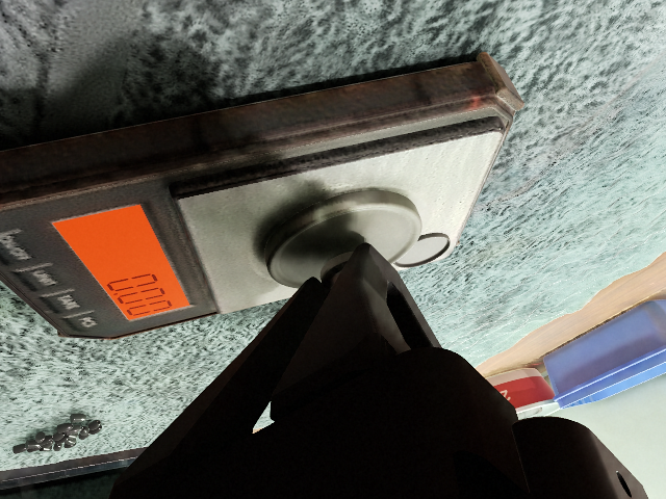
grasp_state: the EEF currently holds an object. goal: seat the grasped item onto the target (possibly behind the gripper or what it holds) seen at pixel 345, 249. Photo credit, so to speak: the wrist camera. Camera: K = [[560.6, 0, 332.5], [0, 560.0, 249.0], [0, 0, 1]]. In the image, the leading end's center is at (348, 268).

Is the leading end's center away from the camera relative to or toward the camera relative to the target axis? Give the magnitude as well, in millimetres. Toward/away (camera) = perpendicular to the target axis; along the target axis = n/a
Away, 2.6 mm

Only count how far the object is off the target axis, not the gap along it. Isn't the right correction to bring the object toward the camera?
Yes

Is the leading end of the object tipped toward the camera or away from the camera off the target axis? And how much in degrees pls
Away, 8.2 degrees

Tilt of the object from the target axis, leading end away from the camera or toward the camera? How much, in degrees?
Away, 8.2 degrees

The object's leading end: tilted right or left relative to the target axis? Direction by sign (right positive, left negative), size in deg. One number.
0.8

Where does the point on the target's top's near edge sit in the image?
(332, 210)

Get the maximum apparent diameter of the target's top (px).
162 px

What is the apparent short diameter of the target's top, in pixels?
72 px

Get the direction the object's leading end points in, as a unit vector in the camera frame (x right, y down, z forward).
[-0.24, -0.78, 0.58]

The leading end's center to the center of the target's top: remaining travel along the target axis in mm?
4.6 mm

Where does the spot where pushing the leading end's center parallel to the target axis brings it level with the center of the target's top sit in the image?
(343, 254)
